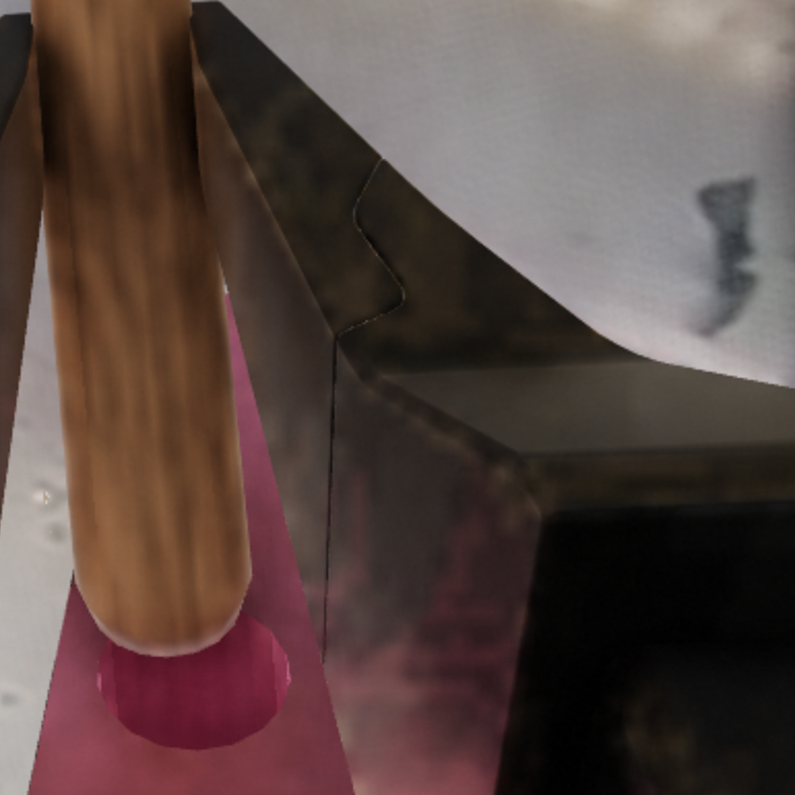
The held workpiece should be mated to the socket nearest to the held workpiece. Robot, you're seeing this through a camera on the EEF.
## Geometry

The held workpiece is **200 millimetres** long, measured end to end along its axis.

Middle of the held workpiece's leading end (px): [166, 607]
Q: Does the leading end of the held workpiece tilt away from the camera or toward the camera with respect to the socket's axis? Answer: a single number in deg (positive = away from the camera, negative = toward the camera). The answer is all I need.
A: 1
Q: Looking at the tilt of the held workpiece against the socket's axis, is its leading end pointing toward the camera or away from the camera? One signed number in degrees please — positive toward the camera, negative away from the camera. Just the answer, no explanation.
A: -1
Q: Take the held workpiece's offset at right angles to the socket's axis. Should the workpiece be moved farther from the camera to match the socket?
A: No
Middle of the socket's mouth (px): [192, 669]
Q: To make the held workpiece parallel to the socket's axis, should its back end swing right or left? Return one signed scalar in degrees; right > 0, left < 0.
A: 0
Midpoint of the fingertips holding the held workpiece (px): [100, 46]
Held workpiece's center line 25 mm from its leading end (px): [148, 418]
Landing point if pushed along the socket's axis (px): [168, 630]
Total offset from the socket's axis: 5.5 mm
